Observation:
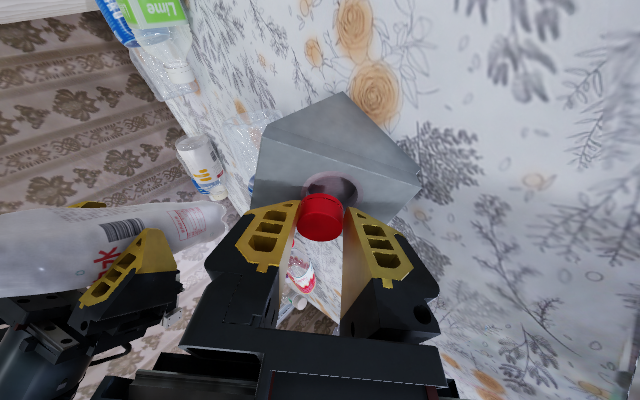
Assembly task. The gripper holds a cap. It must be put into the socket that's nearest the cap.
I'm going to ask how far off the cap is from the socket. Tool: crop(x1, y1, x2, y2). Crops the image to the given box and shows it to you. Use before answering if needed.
crop(260, 150, 370, 260)
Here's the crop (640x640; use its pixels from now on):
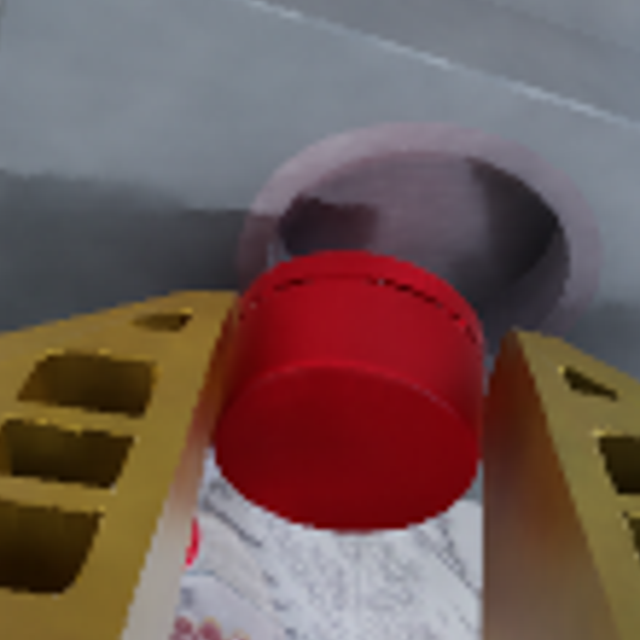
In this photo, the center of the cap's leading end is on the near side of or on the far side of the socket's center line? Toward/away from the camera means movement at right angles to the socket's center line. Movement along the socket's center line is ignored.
Far side
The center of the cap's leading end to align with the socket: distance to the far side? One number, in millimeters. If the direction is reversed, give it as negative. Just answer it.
-6.5
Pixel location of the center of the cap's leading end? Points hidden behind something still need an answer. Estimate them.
(355, 343)
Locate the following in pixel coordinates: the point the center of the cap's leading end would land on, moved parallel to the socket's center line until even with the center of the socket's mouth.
(357, 307)
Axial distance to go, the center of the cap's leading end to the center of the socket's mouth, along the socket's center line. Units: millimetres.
5.8 mm
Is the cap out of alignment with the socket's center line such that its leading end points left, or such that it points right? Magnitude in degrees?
Right, 3°
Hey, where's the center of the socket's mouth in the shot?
(415, 269)
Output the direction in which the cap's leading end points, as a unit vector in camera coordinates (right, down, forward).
[0.10, -0.70, 0.71]
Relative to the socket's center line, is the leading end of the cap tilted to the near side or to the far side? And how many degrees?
0°
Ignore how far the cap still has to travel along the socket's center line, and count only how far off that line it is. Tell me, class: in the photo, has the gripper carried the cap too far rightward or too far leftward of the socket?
It has carried it too far leftward.
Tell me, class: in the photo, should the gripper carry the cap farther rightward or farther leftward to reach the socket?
It should carry it farther rightward.
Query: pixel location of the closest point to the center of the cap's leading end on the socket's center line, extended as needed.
(415, 305)
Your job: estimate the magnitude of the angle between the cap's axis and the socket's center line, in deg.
3°
